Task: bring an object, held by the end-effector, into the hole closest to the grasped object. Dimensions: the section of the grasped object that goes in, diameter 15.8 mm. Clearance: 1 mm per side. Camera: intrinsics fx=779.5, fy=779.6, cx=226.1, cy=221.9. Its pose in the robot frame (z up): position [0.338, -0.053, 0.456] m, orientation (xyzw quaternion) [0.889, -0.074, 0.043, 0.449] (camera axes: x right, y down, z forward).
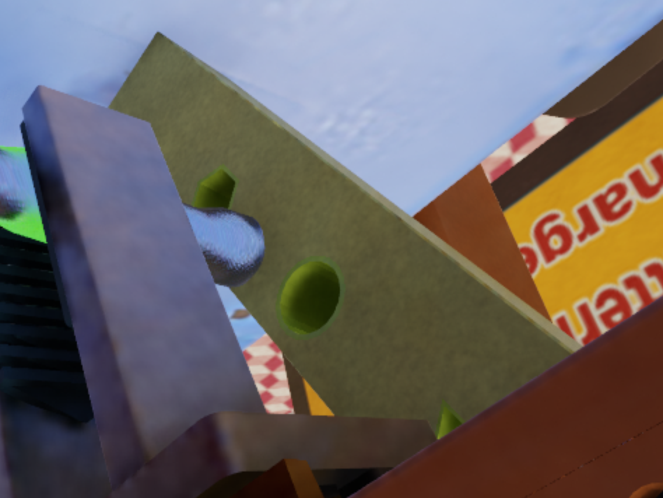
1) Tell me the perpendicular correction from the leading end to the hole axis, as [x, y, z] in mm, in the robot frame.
[-1.7, -1.4, 2.0]
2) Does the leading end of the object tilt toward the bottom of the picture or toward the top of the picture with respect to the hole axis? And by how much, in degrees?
Up, 7 degrees
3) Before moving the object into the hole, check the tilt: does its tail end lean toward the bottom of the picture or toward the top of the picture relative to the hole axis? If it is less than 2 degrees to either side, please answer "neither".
Down
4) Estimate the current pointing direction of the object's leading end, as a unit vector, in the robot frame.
[0.70, -0.71, -0.09]
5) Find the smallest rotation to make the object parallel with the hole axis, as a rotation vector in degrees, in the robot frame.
[-4, -3, -5]
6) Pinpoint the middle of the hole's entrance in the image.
[309, 297]
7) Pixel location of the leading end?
[247, 253]
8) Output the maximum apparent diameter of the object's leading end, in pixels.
62 px
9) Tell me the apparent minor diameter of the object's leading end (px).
41 px
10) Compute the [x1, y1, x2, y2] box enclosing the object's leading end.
[226, 223, 269, 284]
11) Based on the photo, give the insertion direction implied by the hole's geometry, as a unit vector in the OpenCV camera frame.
[0.69, 0.35, 0.63]
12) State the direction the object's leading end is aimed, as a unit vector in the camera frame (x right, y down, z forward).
[0.74, 0.23, 0.63]
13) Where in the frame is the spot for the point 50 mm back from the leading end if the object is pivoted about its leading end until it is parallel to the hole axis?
[54, 161]
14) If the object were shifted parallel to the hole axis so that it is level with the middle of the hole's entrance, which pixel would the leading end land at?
[314, 285]
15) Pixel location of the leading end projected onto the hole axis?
[241, 266]
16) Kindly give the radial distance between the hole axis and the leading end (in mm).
2.9 mm
